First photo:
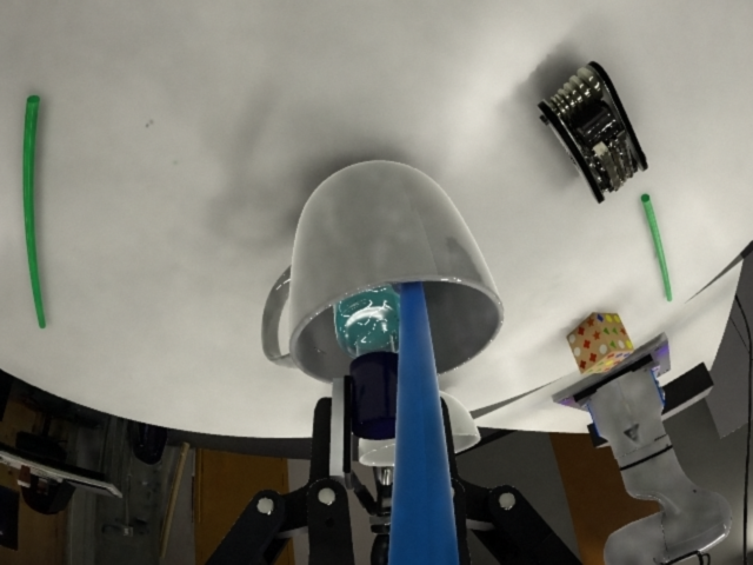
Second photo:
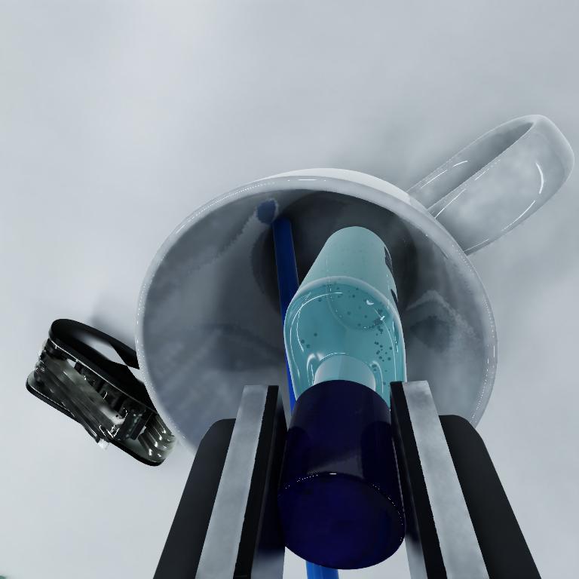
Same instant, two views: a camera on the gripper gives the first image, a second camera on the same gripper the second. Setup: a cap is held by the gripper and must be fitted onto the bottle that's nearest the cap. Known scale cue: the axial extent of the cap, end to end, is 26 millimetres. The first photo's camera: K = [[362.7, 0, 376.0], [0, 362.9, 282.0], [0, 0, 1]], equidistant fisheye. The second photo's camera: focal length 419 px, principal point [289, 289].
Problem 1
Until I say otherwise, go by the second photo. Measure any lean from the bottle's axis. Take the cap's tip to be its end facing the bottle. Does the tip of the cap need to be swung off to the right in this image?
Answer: Yes.
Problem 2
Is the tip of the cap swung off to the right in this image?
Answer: No.
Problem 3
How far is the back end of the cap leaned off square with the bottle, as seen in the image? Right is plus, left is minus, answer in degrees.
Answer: 4°
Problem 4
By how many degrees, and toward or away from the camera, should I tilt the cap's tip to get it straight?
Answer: 4 degrees, away from the camera.
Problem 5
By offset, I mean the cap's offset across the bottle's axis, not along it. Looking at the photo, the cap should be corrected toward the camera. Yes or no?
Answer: Yes
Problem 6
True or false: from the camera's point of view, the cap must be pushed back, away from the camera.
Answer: False
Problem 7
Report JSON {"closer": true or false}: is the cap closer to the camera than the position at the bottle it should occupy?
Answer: {"closer": false}
